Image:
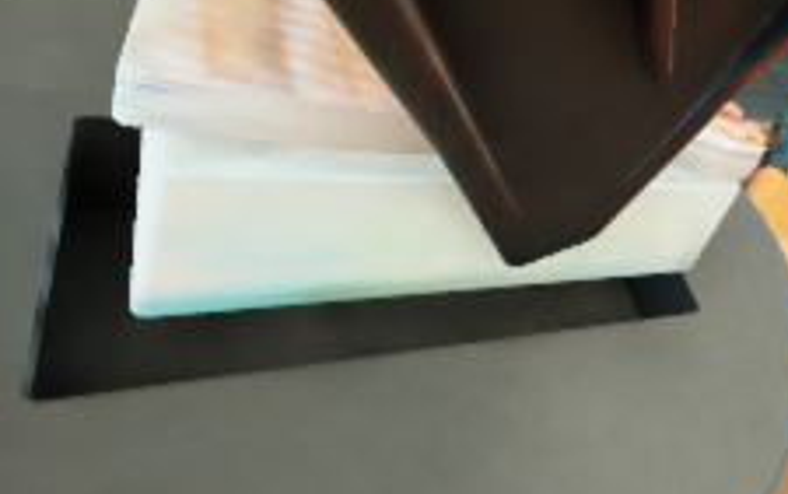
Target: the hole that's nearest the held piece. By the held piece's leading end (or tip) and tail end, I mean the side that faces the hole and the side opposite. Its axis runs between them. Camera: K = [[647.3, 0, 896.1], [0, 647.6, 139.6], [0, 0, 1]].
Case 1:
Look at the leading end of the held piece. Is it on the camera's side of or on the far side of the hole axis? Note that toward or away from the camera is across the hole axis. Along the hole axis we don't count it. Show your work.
Leading end at (461, 202), hole at (441, 230)
Gap along the axis ≈ 1.2 mm
Pushed straight in, it lands at (459, 208)
Its miss has a component of 25.8 px away from the camera
Scale that way ≈ 4.62 px/mm
Offset = 25.8 / 4.62 = 5.6 mm
=> far side

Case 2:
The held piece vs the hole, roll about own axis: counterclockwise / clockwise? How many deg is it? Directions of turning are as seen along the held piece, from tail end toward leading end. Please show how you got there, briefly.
Across its leading end, its midline runs from (136, 201) to (655, 203)
Matched to the hole, that would run from (137, 199) to (655, 204)
So it's rolled about 1° counterclockwise
=> counterclockwise, 1 deg

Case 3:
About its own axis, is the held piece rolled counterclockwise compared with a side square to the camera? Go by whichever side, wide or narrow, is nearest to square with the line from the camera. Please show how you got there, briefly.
Across its leading end, its midline runs from (136, 201) to (655, 203)
Square to the camera, that would run from (174, 131) to (667, 253)
So it's rolled about 23° counterclockwise
=> yes

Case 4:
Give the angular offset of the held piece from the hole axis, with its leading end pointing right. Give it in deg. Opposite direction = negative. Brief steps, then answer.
Leading end at (461, 202)
10 mm back along its center line: (480, 156)
If it were straight, that would be at (480, 156)
The difference has a component of 0.3 px left
At about 7.59 px/mm, that's 0.3 / 7.59 = 0.0 mm
Its tail end leans asin(0.0 / 10) = 0° that way
=> 0

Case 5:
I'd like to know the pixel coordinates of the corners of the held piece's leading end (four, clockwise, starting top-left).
(144, 105), (624, 143), (690, 273), (127, 324)

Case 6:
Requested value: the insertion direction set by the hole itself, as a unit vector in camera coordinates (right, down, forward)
[-0.55, 0.75, 0.37]

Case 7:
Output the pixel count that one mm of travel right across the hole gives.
7.7
